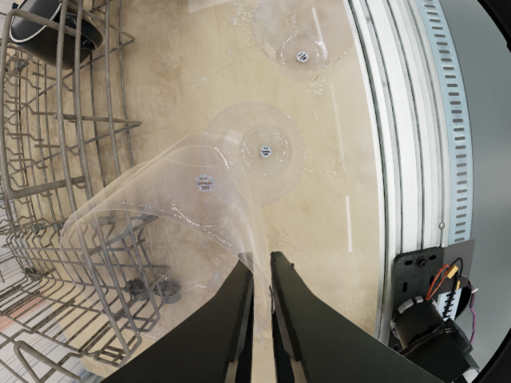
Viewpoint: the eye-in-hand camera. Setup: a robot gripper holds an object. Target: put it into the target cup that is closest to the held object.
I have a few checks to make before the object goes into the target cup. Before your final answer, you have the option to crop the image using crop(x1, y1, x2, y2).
crop(40, 20, 340, 320)
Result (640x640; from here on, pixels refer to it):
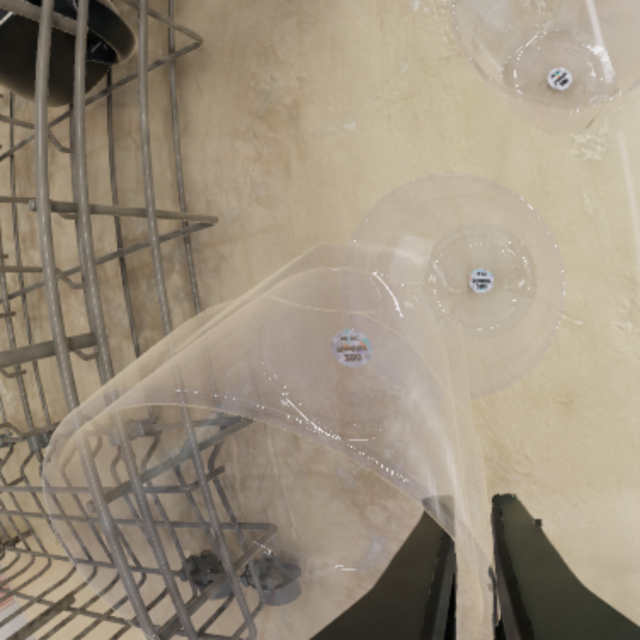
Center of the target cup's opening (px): (448, 288)
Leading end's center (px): (353, 343)
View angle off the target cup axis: 12 degrees
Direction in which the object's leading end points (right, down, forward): [0.04, -0.51, 0.86]
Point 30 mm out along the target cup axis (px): (428, 292)
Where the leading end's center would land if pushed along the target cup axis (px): (393, 327)
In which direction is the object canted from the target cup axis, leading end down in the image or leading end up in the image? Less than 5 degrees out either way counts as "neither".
Up
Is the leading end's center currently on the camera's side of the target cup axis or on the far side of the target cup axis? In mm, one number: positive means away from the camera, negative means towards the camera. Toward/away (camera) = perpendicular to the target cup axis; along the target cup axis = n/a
24
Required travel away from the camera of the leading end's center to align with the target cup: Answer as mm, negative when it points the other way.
-24
